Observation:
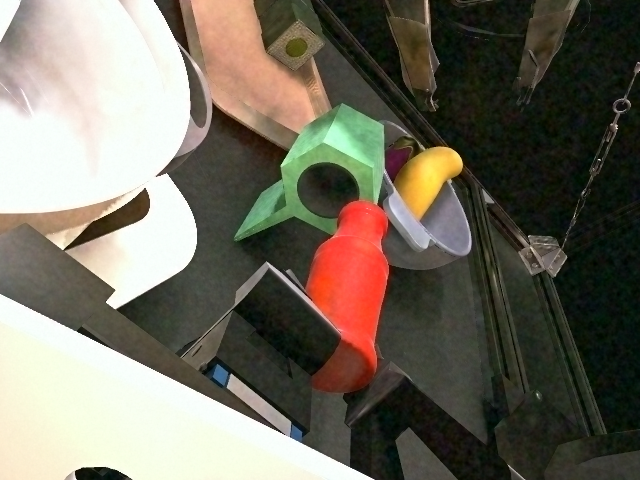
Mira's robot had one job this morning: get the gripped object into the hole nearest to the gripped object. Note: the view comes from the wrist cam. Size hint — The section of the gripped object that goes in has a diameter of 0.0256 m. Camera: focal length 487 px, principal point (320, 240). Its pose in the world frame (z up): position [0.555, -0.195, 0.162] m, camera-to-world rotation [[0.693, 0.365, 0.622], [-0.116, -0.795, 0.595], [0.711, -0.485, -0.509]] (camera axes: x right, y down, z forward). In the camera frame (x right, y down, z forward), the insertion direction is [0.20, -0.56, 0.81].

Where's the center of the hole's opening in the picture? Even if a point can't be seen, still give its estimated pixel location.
(327, 191)
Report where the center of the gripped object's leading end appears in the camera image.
(363, 219)
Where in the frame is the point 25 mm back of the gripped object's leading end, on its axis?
(353, 257)
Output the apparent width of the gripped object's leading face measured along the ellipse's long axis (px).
49
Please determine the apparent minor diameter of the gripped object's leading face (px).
39
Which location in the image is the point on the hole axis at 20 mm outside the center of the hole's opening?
(319, 213)
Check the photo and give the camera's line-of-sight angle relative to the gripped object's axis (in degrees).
38
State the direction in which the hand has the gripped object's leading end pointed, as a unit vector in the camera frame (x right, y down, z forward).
[0.23, -0.63, 0.74]
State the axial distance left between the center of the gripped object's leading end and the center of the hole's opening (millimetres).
19.7
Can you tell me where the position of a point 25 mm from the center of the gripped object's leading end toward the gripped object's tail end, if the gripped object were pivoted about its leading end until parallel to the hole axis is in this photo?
(355, 253)
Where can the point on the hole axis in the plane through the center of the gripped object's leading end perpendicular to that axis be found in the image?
(319, 213)
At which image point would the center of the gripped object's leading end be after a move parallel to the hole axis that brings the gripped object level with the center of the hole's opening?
(369, 197)
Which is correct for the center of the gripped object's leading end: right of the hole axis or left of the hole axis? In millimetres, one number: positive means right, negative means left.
19.0
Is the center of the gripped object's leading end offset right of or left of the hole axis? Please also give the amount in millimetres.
19.0 mm right
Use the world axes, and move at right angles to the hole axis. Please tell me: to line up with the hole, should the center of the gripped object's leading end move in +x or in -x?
-x
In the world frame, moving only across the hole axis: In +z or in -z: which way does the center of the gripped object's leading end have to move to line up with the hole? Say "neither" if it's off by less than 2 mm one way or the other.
-z
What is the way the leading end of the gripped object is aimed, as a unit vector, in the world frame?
[0.39, 0.92, 0.09]
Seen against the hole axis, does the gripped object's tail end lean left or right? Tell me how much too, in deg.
1° left
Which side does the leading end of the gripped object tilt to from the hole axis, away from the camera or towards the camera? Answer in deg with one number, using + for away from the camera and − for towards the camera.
-6
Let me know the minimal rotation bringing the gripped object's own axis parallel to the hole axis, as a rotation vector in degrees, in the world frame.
[-5, 2, -3]
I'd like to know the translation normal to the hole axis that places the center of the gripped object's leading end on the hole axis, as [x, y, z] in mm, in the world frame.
[-12.5, 6.1, -13.3]
